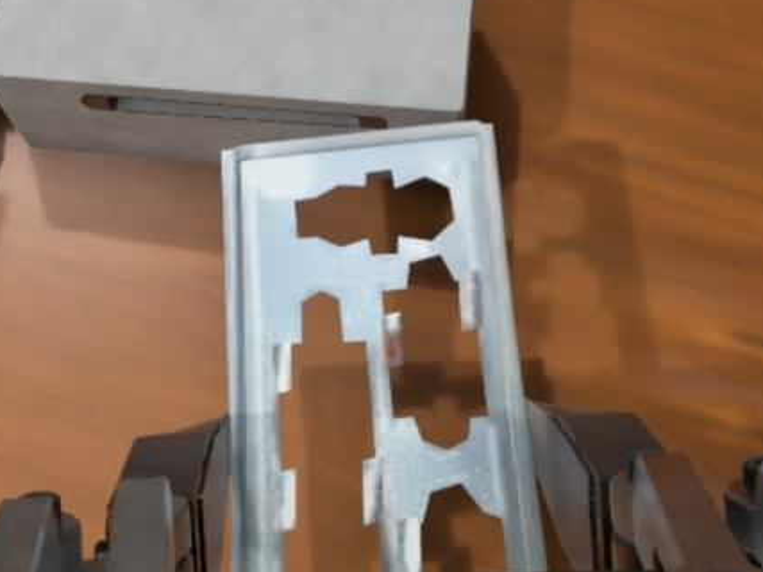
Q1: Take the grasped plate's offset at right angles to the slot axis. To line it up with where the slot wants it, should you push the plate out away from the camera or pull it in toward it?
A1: Push out
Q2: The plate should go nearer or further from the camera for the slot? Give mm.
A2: Further, 23.2 mm.
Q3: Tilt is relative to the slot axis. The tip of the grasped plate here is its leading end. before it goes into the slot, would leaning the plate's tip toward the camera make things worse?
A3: no
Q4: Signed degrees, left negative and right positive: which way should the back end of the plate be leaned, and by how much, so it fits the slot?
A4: -9.9°
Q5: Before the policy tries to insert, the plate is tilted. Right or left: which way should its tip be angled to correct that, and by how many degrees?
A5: Right, 9.9 degrees
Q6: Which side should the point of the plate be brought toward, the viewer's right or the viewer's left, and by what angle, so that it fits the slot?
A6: The viewer's right, 9.9°
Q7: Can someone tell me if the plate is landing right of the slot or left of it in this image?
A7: It's landing right of it.
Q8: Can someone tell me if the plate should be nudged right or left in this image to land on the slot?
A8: It should be nudged left.
